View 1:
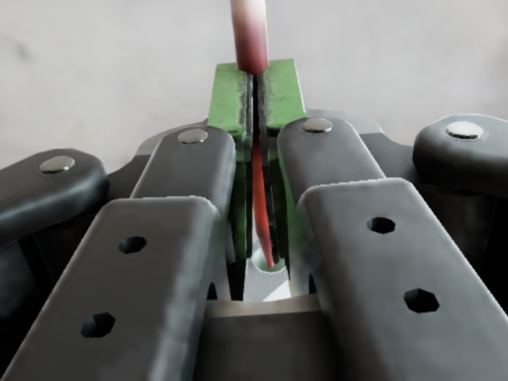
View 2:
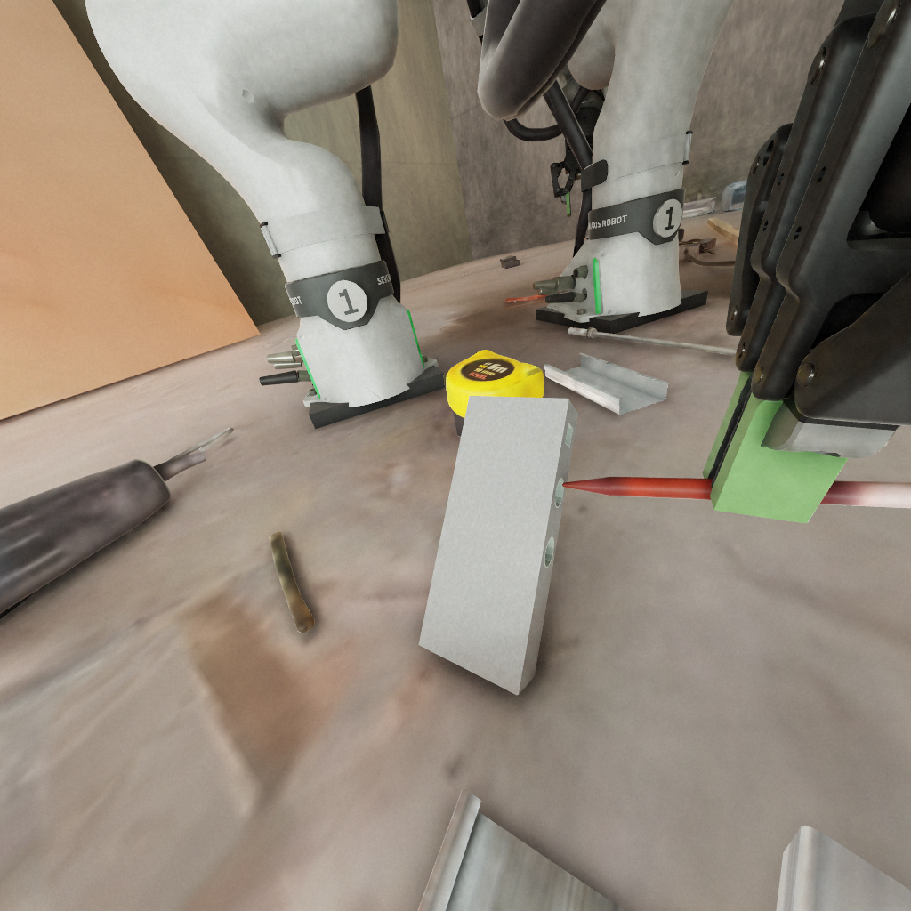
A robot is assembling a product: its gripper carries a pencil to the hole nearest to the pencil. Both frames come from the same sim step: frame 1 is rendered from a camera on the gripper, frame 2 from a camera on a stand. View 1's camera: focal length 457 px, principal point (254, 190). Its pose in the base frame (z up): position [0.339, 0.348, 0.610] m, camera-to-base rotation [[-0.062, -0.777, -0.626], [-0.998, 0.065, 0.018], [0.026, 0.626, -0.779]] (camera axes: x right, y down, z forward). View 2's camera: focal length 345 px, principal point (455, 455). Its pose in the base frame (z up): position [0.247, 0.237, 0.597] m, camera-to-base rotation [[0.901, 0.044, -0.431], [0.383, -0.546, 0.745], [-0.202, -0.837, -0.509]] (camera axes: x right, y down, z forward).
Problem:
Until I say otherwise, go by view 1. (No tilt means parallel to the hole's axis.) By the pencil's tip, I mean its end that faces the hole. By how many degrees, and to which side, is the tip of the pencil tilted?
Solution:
8° to the right
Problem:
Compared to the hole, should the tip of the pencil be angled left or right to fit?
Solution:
Left.
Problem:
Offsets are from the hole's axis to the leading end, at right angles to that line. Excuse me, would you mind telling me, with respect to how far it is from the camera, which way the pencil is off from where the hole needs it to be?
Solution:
Too near the camera
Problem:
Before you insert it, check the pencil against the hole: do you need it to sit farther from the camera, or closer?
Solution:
Farther
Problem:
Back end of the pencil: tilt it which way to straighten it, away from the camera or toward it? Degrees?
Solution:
Away from the camera, 4°
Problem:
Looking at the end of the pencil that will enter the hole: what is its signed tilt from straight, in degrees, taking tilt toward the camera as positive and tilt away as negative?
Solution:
-4°
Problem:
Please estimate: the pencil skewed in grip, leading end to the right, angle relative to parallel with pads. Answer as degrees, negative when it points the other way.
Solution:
0
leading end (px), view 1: (270, 267)
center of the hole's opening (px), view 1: (269, 259)
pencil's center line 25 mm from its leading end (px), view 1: (265, 212)
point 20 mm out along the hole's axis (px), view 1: (275, 214)
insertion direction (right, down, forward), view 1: [-0.07, 0.78, 0.62]
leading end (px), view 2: (562, 484)
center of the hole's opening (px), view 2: (559, 492)
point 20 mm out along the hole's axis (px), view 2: (613, 502)
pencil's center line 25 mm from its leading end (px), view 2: (633, 486)
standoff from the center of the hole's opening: 1.2 mm
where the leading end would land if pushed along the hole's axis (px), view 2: (559, 484)
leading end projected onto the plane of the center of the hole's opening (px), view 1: (270, 269)
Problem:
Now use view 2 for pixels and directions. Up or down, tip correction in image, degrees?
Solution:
Up 8°
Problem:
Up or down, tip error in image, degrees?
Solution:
Down 8°
